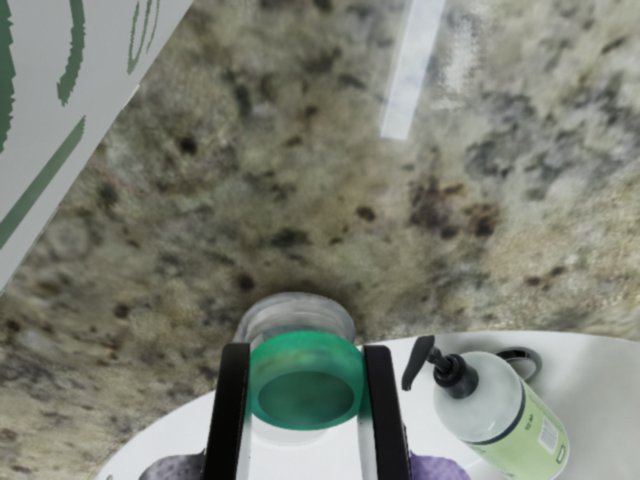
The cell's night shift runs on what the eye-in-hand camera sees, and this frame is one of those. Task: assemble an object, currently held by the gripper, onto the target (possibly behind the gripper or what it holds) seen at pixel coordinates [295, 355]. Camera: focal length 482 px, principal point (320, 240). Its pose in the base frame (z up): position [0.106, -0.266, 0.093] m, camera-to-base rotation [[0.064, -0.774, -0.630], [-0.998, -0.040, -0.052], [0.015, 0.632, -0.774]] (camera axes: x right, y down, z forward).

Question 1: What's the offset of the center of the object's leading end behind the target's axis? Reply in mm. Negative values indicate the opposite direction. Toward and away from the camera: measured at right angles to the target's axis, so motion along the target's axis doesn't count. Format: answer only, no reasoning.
1.8

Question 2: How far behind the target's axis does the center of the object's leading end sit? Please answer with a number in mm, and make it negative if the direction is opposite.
1.8

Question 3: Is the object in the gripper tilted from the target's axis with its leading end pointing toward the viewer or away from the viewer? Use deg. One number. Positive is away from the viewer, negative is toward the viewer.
0

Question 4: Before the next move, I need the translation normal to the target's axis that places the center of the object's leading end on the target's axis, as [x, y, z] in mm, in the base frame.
[1.7, 2.8, 0.0]

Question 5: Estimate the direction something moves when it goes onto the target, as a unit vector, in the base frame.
[0.00, 0.00, -1.00]

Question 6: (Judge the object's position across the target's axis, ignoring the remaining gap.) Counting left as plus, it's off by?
-2.7 mm

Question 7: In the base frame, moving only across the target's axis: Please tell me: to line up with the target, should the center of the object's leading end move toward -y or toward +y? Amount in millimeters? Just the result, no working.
2.8 mm +y

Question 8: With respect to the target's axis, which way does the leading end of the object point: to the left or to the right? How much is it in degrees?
1 degree left
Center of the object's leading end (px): (306, 368)
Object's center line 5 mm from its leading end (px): (306, 385)
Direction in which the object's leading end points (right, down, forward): [-0.03, -0.64, 0.77]
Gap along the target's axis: 2.6 mm
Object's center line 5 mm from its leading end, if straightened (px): (306, 385)
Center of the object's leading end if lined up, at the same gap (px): (295, 364)
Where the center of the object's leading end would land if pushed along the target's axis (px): (306, 360)
